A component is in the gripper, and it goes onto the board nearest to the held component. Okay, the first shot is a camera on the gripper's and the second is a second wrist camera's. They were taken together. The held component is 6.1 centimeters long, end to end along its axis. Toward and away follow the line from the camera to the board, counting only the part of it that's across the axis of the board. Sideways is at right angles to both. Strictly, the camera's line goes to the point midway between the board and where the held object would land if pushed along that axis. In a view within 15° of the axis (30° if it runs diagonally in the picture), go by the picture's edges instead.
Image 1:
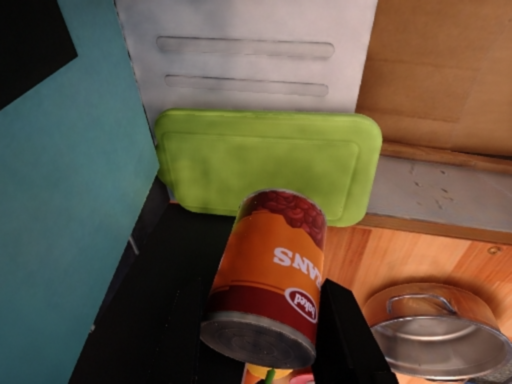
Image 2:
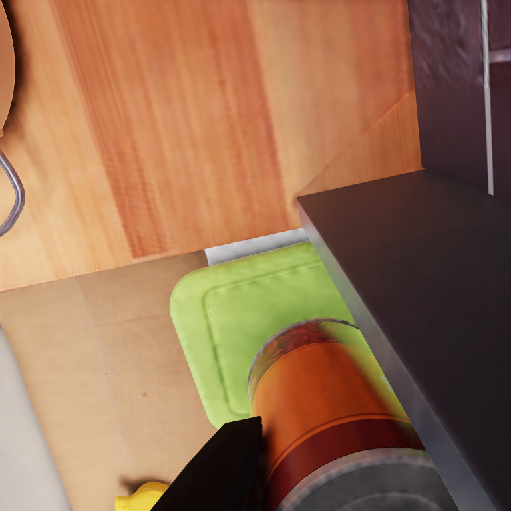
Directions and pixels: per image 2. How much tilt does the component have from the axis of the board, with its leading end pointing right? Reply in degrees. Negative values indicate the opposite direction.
-2
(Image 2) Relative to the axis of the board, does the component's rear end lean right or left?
Right
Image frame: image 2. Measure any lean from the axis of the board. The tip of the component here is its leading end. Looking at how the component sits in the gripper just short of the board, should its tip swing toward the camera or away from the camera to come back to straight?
Its tip should swing 3° toward the camera.
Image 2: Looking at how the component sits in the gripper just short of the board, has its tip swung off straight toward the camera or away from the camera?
Its tip has swung 3° away from the camera.
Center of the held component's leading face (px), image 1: (281, 219)
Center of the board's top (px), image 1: (254, 177)
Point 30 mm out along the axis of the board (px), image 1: (242, 214)
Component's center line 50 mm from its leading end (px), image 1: (260, 316)
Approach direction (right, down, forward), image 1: [0.20, -0.65, 0.73]
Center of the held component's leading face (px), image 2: (318, 382)
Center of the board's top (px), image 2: (357, 328)
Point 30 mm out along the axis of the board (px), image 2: (382, 375)
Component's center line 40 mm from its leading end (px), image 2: (352, 475)
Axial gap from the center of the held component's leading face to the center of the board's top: 28.9 mm
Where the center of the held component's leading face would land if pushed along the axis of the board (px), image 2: (304, 336)
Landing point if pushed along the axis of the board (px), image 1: (288, 182)
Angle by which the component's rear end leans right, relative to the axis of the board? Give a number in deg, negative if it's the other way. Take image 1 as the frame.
-1
